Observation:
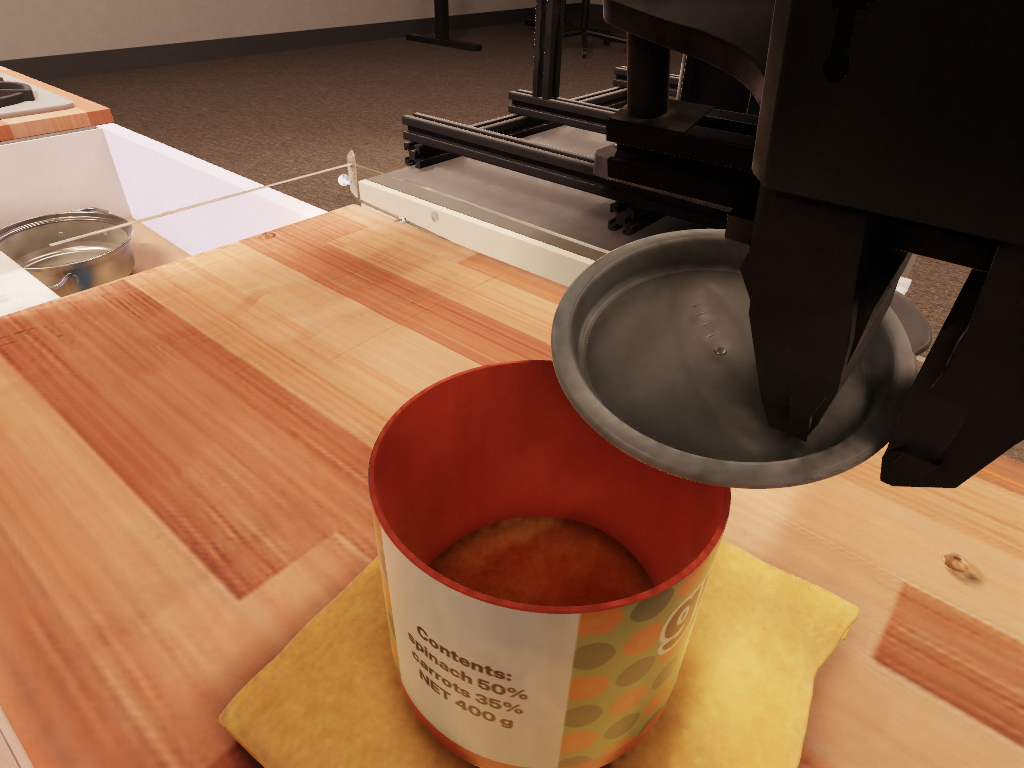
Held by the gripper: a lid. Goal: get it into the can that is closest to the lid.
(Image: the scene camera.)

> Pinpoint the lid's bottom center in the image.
[718, 357]
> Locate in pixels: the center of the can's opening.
[548, 457]
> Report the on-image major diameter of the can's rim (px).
349
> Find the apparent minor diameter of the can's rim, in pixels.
241
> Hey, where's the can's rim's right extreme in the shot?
[725, 493]
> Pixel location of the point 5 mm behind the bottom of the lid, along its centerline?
[723, 339]
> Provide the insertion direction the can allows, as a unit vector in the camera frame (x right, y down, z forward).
[-0.03, 0.81, 0.59]
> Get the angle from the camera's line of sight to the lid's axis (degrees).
44.0
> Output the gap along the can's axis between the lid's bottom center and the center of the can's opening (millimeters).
9
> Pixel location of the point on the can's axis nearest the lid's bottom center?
[551, 419]
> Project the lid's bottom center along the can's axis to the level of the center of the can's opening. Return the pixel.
[709, 393]
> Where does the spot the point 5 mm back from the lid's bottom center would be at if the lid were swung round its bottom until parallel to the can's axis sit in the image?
[724, 335]
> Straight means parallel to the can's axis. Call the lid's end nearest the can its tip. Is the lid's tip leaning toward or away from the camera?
It's leaning away from the camera.
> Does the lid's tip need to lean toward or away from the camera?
It needs to lean toward the camera.
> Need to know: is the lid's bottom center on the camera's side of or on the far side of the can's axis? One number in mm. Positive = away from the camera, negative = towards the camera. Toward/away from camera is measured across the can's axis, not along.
29
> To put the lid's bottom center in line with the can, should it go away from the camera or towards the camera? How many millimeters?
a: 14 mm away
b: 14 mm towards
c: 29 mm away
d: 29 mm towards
d
